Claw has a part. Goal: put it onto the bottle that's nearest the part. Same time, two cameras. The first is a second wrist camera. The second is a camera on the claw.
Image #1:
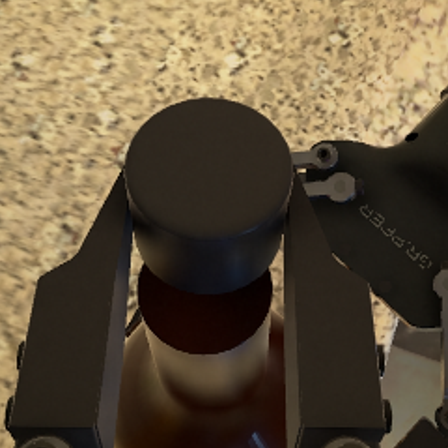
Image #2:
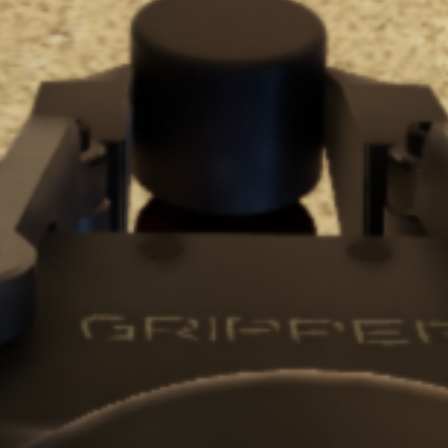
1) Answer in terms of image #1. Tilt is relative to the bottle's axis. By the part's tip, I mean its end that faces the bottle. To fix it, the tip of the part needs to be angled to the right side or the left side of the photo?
It needs to be angled to the right side.
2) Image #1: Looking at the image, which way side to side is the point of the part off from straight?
Left
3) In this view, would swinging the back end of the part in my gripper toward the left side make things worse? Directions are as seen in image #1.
No
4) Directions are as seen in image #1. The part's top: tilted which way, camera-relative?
Away from the camera.
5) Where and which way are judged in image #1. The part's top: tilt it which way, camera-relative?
Toward the camera.
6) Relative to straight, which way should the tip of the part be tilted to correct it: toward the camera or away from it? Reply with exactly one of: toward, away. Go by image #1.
away
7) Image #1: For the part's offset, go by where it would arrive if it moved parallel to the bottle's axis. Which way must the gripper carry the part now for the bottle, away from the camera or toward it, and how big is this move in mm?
Toward the camera, 12 mm.
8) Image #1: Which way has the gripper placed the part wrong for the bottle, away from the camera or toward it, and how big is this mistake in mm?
Away from the camera, 12 mm.
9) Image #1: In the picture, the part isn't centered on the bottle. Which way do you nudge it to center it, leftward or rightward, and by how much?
Leftward, 2 mm
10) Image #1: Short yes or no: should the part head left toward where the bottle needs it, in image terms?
Yes
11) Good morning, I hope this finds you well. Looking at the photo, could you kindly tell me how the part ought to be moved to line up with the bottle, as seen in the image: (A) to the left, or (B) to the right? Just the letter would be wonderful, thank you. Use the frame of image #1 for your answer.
A
